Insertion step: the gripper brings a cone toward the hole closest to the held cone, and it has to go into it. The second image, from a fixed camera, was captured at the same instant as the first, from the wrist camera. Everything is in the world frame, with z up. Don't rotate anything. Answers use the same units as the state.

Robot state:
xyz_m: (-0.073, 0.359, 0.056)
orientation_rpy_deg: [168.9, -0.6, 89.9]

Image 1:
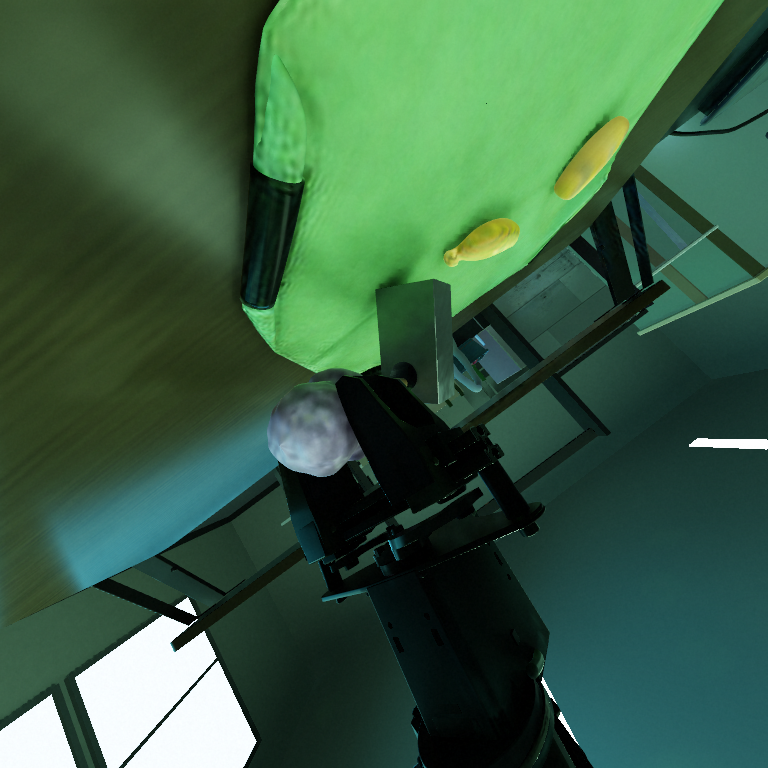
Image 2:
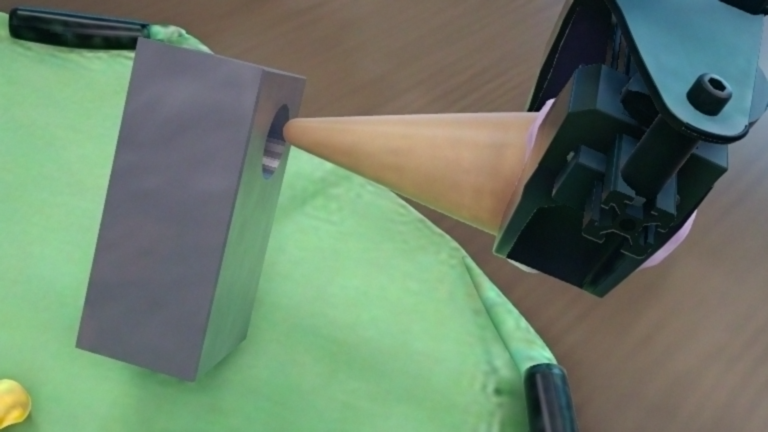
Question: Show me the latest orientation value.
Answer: [168.9, -0.6, 89.9]
